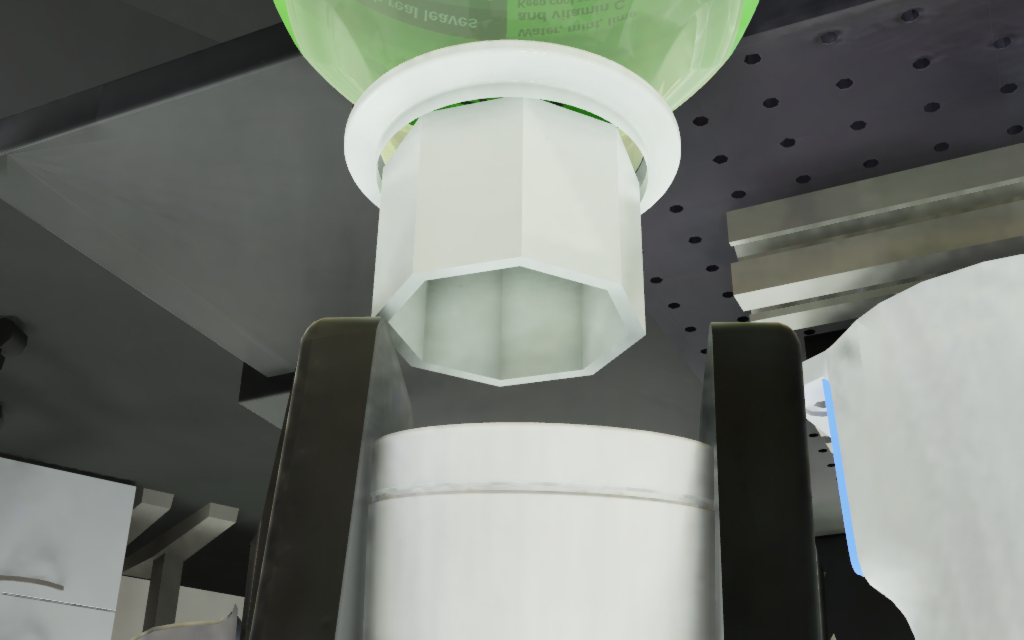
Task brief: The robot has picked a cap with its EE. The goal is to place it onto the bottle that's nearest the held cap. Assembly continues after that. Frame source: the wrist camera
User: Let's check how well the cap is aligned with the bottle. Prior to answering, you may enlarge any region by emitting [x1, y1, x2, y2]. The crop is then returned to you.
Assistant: [270, 120, 790, 640]
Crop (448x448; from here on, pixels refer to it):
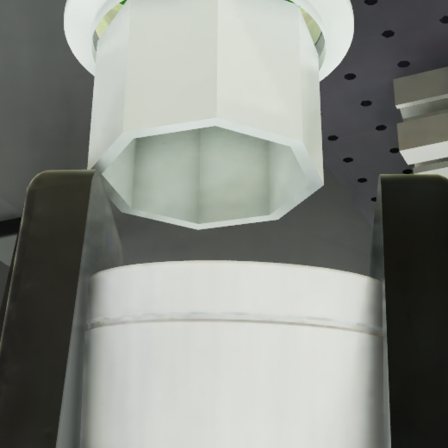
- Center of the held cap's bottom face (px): (238, 285)
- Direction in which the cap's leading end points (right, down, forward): [0.03, -0.96, 0.27]
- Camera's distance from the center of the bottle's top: 10.8 cm
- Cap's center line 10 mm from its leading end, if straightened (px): (238, 384)
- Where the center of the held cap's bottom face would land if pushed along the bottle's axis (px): (237, 177)
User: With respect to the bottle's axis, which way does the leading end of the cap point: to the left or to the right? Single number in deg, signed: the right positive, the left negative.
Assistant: 1.1
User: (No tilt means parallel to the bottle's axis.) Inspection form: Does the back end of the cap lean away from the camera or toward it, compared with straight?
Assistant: The back end leans 12.5° away from the camera.
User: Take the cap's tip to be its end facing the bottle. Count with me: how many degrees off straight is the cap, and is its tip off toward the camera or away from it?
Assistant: 12.5 degrees, toward the camera.
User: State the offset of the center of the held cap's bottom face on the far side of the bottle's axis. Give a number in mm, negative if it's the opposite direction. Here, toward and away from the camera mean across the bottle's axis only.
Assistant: -1
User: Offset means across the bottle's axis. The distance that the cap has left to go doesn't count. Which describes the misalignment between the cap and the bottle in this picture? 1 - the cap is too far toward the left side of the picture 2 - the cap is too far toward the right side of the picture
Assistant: 2
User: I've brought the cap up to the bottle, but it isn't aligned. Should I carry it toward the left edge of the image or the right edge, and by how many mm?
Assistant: The left edge, 3 mm
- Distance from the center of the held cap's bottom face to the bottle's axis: 3 mm
